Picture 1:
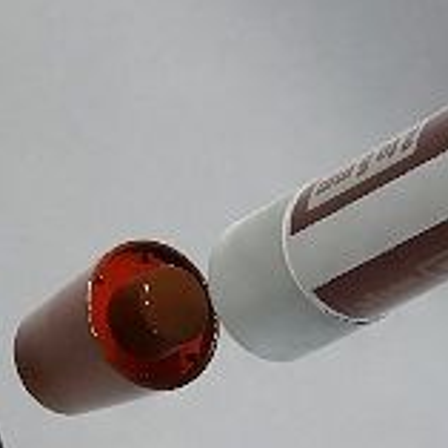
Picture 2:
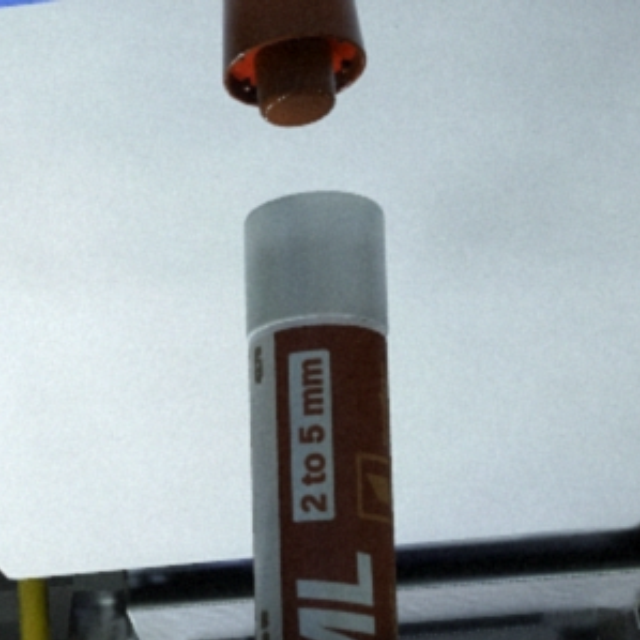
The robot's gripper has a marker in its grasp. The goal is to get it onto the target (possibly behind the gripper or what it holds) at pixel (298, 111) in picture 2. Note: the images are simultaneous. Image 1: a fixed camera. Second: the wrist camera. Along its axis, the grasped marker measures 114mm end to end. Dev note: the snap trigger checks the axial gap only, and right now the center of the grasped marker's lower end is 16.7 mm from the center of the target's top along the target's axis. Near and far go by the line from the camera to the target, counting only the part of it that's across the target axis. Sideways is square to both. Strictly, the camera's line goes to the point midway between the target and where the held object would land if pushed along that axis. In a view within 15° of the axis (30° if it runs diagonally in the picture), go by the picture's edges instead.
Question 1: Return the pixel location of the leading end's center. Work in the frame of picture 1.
(268, 291)

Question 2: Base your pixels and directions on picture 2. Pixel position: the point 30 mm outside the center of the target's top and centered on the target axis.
(319, 329)

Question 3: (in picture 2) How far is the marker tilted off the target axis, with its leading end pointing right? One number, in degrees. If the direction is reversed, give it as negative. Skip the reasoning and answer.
4

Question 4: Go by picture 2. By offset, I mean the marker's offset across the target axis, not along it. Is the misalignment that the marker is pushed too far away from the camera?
No

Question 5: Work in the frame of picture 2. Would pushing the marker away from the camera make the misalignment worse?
No

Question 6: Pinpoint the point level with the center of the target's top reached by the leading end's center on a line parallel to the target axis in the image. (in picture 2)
(300, 97)

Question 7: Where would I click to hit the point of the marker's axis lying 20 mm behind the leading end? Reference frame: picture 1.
(367, 238)

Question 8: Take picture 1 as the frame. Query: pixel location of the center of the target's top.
(176, 303)

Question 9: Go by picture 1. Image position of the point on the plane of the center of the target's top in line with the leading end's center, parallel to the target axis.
(195, 326)

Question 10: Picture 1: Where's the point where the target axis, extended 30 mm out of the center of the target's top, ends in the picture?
(310, 237)

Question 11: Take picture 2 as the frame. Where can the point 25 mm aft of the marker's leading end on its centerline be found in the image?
(319, 409)

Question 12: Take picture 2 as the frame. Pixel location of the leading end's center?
(313, 219)

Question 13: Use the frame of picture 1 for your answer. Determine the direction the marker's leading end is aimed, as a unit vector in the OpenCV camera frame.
[-0.57, 0.23, 0.79]
